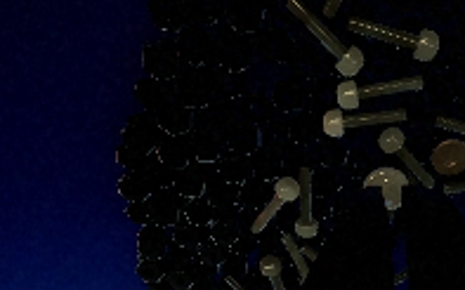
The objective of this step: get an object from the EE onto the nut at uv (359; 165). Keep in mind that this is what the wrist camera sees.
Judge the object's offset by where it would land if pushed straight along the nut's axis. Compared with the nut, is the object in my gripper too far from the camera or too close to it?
It's too far from the camera.

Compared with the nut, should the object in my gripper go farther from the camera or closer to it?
It should go closer to the camera.

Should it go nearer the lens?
Yes

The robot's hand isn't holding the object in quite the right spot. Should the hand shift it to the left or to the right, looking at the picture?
It should shift it to the left.

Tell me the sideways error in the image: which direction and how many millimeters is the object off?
Right, 5.8 mm
